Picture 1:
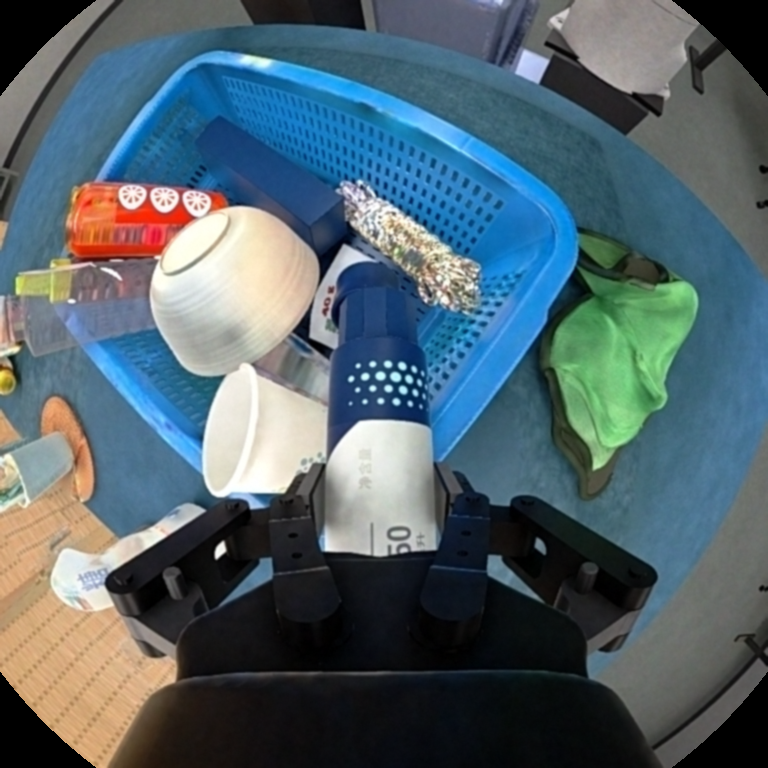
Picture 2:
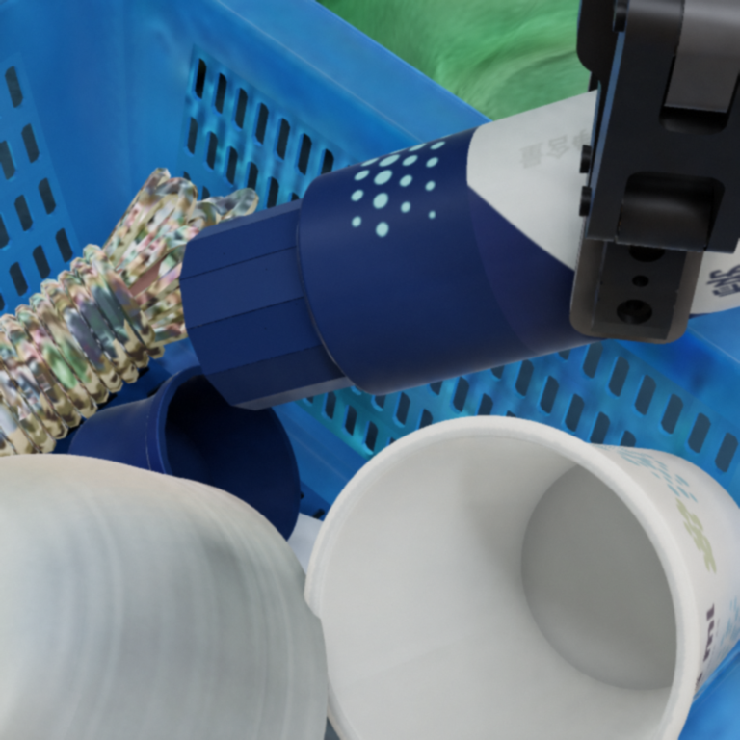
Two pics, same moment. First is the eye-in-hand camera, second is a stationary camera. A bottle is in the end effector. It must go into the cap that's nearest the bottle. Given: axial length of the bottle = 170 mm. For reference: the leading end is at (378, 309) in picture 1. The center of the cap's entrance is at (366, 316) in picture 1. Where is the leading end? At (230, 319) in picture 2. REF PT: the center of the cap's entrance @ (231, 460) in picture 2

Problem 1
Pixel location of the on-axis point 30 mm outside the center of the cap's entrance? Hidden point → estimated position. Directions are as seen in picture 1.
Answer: (363, 350)
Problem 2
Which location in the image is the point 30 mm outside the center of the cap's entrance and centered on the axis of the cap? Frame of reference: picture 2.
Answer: (327, 417)
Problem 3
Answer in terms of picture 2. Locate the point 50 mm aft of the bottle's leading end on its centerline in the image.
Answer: (434, 262)
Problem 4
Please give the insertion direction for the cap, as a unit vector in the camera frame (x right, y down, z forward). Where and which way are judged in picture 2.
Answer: [-0.76, 0.34, 0.56]
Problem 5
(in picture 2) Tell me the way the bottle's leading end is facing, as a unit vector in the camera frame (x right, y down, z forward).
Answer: [-0.88, 0.23, 0.41]
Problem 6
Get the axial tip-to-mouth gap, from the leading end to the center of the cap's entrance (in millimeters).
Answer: 25.0 mm
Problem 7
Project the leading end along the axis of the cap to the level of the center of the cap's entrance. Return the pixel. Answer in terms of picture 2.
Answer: (151, 358)
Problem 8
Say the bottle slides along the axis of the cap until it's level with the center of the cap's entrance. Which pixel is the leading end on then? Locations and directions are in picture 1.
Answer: (379, 281)
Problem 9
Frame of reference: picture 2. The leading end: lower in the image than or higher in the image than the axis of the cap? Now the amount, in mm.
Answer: Higher, 29.0 mm
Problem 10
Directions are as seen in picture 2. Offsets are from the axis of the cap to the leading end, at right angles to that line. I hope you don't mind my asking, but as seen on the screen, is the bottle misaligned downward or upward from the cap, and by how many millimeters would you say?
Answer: Upward, 29.0 mm
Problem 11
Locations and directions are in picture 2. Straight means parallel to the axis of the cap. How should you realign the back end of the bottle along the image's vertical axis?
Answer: Tilt it up
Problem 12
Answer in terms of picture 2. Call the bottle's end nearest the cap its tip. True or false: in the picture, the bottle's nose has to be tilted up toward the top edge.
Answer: False
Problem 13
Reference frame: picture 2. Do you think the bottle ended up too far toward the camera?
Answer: Yes
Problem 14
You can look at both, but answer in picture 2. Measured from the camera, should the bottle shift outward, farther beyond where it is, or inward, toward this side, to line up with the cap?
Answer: Outward
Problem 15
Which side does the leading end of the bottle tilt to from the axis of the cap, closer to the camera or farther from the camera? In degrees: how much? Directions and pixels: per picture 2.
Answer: Closer, 9°
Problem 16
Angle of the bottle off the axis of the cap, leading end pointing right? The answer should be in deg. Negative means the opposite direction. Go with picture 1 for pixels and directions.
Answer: -2
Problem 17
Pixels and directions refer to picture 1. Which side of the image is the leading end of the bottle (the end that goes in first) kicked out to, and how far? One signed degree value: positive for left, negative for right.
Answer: 2°
